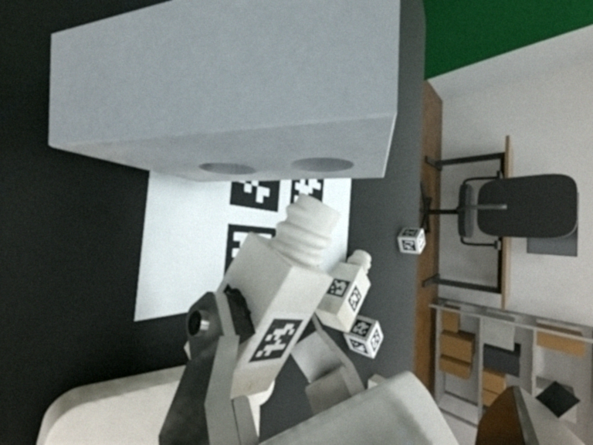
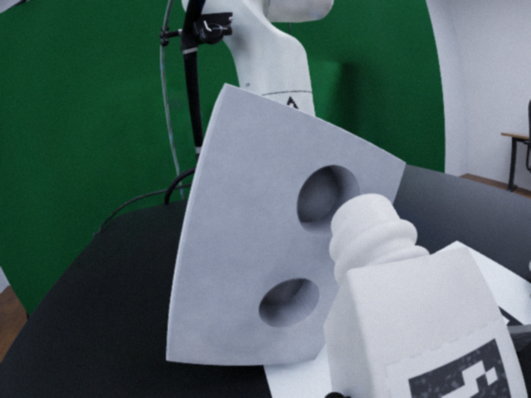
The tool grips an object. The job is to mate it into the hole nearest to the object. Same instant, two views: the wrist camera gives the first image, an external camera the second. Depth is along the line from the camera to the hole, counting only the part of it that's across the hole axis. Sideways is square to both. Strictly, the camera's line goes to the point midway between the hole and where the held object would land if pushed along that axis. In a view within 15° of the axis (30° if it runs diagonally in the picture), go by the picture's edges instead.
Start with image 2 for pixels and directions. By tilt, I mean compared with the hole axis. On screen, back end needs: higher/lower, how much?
Higher, 28.3°

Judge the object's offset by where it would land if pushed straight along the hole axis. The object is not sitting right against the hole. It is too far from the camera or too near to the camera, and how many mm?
Too far from the camera, by 2 mm.
